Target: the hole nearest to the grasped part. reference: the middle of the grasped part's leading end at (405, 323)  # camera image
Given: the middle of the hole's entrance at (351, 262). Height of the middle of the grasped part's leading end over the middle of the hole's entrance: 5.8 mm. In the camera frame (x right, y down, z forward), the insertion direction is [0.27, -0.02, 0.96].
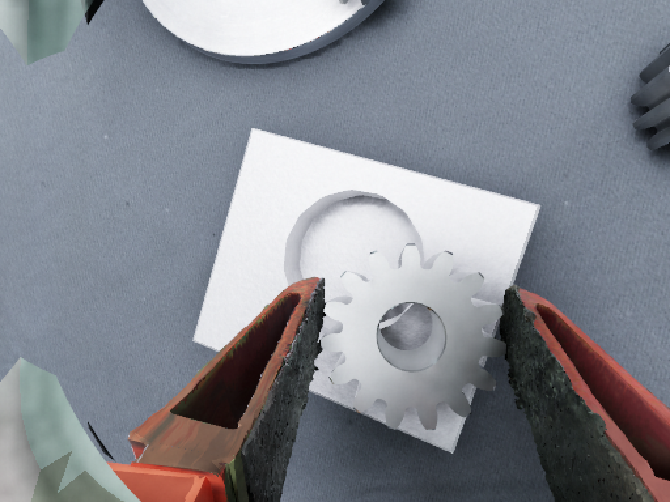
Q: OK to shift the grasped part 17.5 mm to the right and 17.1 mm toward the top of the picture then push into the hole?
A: Not yet. That move goes the wrong way. Swing the grasped part's back end 8° to the left and 4° toward the bottom of the picture, pivoting on its leading end. Move the grasped part 17.5 mm to the left and 17.1 mm toward the top of the picture. Then slide it straight in.
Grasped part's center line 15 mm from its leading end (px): (408, 330)
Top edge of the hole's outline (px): (351, 189)
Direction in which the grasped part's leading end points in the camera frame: [0.12, 0.06, 0.99]
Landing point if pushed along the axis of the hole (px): (407, 319)
